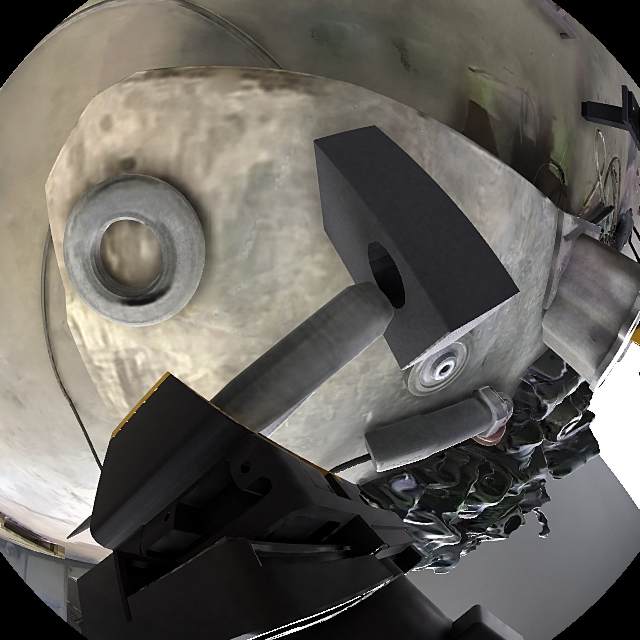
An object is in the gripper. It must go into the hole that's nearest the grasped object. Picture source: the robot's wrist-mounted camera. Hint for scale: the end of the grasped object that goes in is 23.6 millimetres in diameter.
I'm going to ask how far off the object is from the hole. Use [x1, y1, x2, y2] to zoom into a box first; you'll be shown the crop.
[120, 110, 460, 450]
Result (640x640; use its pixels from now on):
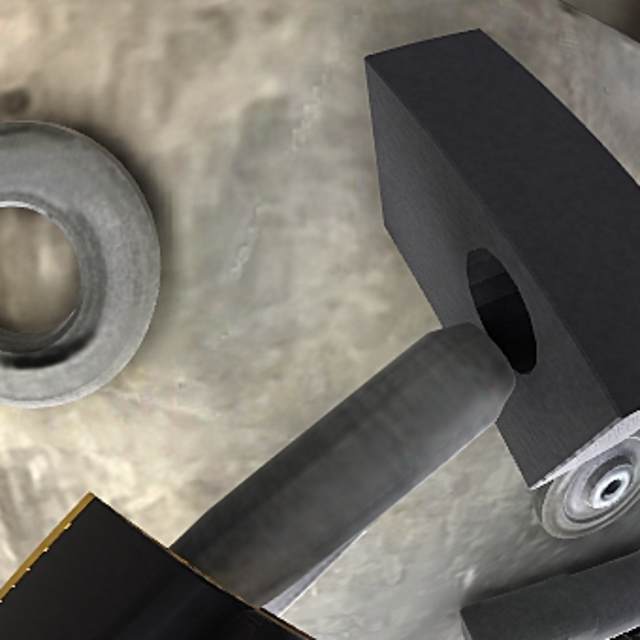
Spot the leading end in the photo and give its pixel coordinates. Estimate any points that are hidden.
(487, 354)
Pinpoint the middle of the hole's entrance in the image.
(499, 311)
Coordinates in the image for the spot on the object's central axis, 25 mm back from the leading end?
(398, 428)
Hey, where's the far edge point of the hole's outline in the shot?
(480, 321)
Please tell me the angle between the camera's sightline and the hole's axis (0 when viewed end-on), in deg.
70°
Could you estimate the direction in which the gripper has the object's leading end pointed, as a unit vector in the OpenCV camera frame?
[0.77, -0.63, 0.08]
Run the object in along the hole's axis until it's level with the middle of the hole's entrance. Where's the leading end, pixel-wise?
(507, 345)
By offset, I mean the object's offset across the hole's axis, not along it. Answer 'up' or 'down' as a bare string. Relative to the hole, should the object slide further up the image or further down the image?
up
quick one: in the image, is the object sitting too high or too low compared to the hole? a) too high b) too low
b
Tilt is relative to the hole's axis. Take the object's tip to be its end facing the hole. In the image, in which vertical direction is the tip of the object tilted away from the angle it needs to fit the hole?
Up
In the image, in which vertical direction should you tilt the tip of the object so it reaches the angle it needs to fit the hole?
Down
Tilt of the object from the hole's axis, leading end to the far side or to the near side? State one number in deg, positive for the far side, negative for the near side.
1
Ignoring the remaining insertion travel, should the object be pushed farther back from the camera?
No.
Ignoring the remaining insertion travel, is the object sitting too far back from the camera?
Yes.
